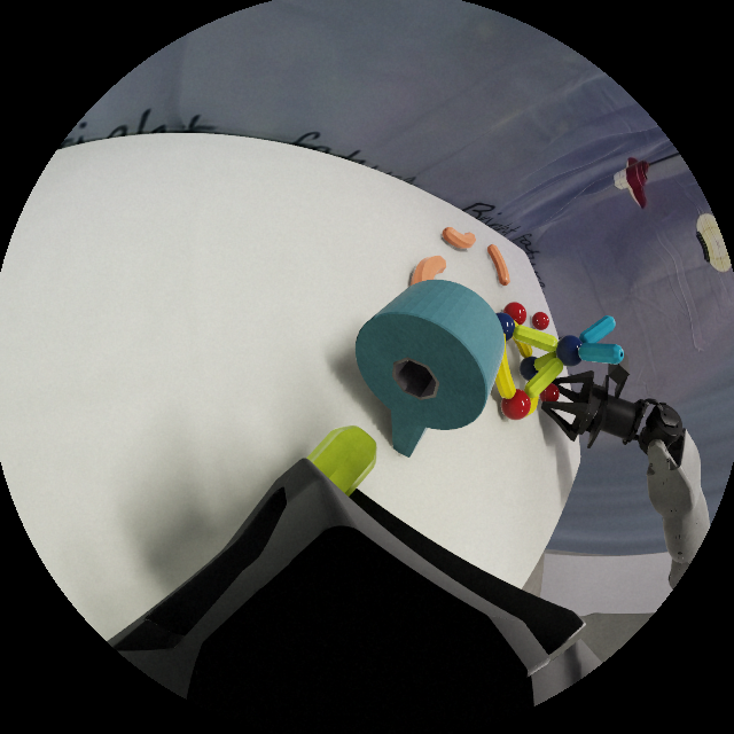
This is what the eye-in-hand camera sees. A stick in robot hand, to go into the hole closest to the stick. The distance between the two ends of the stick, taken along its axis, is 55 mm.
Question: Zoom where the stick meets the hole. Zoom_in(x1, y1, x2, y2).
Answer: zoom_in(290, 280, 520, 510)
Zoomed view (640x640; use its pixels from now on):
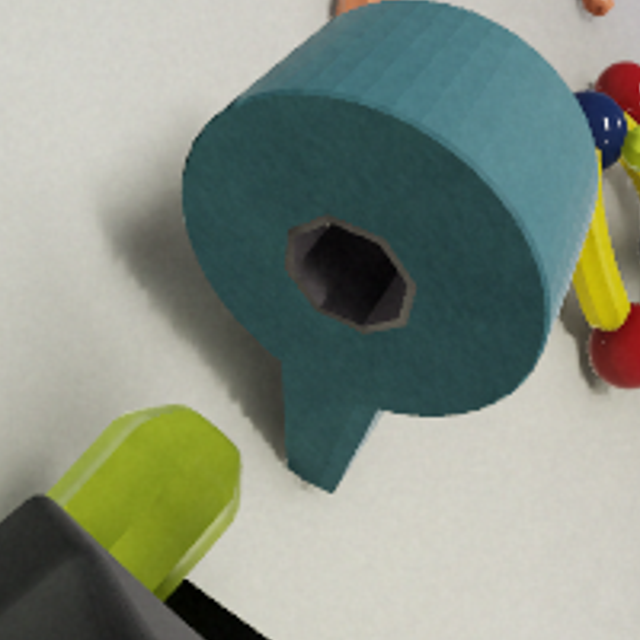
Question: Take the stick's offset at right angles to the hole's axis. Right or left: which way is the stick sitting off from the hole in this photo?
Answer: left
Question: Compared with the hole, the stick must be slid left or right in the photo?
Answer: Right
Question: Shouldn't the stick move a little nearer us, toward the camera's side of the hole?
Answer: No
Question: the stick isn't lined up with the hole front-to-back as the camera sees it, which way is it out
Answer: forward, toward the camera
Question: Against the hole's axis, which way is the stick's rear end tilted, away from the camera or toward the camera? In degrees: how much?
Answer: away, 15 deg
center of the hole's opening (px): (347, 277)
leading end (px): (209, 429)
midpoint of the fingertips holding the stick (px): (80, 573)
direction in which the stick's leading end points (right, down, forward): [0.64, -0.69, 0.35]
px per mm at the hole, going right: 6.3
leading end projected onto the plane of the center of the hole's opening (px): (346, 253)
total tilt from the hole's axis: 15 deg
